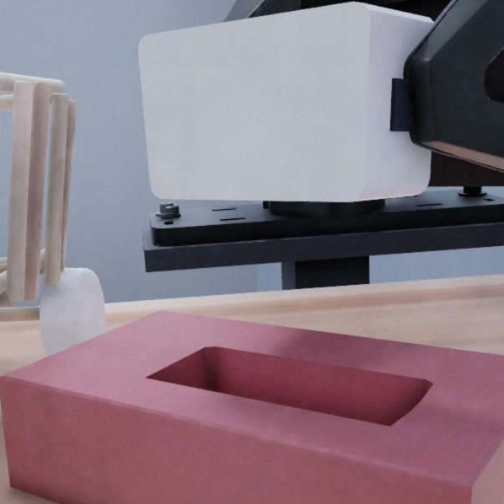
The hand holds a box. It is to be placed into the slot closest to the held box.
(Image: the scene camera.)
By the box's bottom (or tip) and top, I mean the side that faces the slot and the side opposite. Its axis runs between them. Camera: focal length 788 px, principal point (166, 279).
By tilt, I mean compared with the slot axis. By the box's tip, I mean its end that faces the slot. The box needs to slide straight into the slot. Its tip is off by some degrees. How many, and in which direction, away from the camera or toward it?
4 degrees, toward the camera.
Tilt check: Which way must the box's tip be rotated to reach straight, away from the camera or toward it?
The tip must be rotated 4° away from the camera.
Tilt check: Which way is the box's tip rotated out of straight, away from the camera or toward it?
The tip is rotated 4° toward the camera.
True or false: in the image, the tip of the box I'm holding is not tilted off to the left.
False
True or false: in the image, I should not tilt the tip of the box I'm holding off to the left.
True
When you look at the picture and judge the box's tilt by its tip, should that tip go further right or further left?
The tip should go further right.
